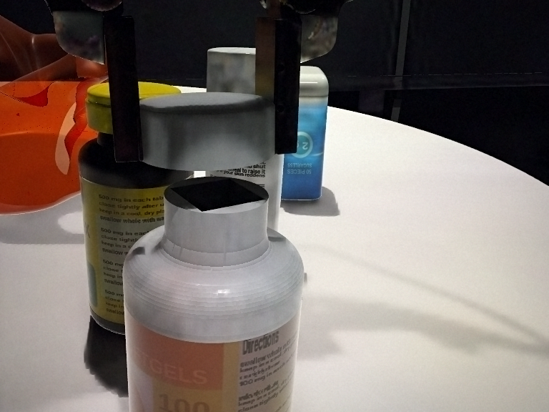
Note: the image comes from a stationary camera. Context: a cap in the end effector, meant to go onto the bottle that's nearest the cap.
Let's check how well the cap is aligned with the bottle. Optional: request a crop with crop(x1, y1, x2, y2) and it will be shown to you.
crop(70, 50, 320, 300)
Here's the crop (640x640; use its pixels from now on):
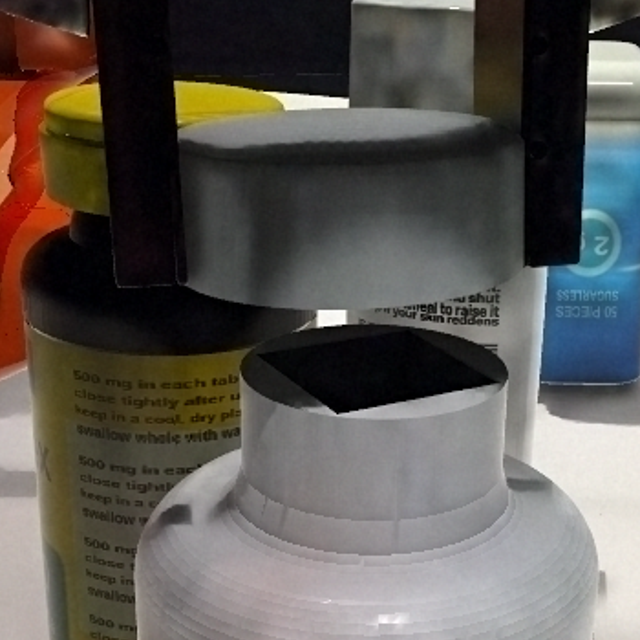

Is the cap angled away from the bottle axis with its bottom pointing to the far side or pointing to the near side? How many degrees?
2 degrees to the near side

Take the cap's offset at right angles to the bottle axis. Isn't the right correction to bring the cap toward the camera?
Yes

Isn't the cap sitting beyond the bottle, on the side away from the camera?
Yes

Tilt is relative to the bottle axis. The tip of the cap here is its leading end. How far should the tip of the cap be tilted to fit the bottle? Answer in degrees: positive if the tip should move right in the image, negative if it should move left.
-3°

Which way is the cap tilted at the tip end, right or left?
Right

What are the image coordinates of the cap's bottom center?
(351, 261)

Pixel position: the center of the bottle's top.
(375, 367)

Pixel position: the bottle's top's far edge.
(375, 323)

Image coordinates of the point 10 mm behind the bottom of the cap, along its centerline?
(348, 173)

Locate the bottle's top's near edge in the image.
(375, 419)

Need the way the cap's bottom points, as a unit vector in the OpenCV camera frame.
[0.00, 0.94, 0.34]

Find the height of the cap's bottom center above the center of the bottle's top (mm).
12.1

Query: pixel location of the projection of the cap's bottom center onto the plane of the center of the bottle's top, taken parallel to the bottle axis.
(350, 361)

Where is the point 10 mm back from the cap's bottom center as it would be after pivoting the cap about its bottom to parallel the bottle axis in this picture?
(353, 173)

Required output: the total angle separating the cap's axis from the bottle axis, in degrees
4
